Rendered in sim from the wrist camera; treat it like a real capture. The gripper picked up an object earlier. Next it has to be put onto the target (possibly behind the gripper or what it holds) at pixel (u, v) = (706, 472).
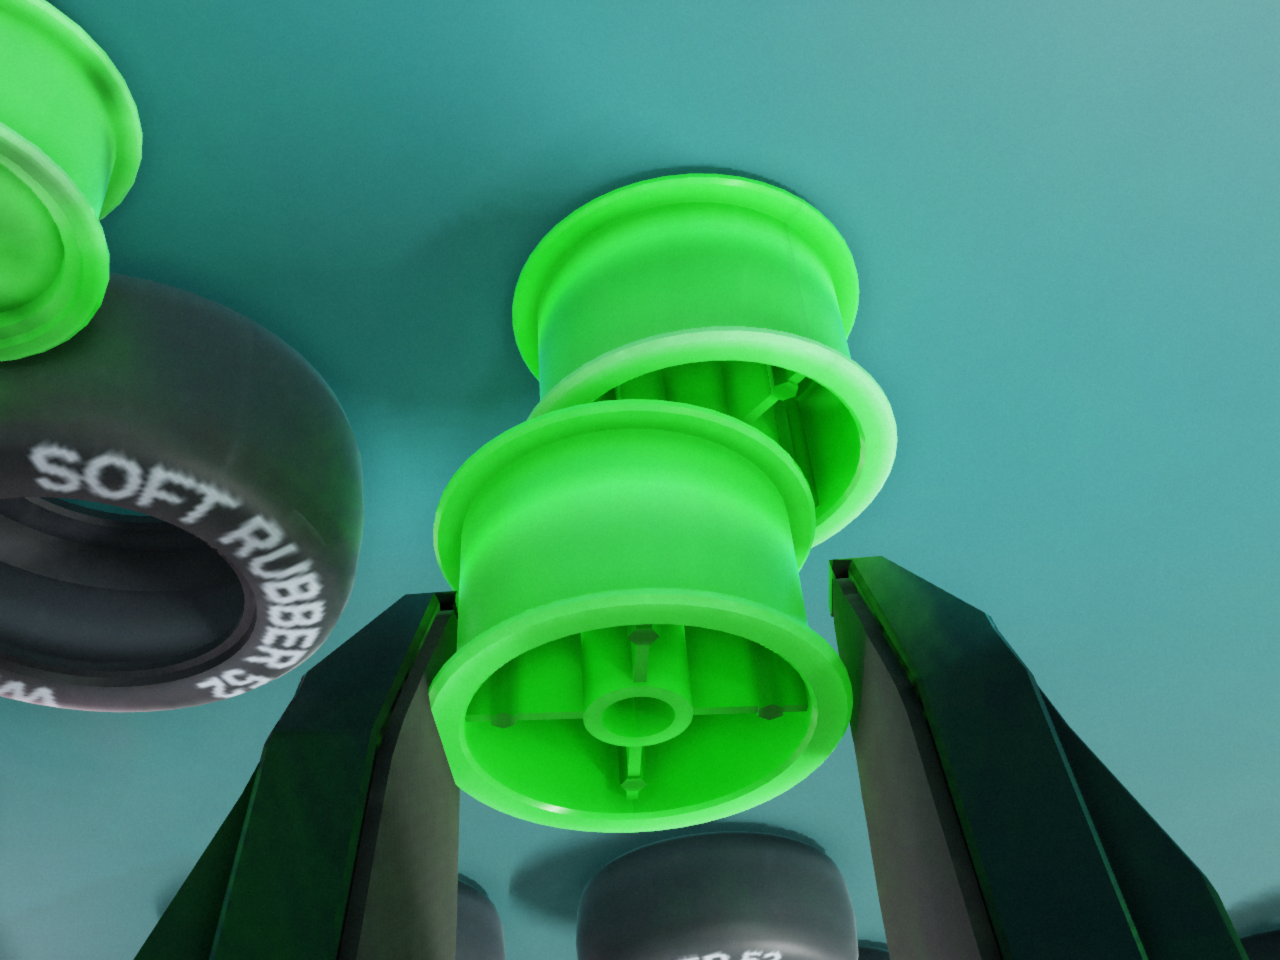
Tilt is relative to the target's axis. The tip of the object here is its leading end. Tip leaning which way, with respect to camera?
Away from the camera.

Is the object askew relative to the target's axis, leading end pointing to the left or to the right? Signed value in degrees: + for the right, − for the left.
0

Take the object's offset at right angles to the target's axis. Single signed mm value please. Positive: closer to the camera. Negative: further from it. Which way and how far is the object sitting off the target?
-4

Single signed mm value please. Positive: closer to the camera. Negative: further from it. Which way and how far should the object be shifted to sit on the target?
4

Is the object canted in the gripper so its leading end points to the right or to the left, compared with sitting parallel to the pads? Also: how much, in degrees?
0°
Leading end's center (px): [625, 532]
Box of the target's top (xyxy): [514, 335, 900, 581]
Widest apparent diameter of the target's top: 387 px
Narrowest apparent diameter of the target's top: 243 px
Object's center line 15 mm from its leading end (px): [635, 672]
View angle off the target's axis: 51°
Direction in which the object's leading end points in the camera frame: [-0.06, -0.73, 0.68]
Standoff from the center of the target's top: 3 mm
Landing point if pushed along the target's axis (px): [623, 507]
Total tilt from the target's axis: 4°
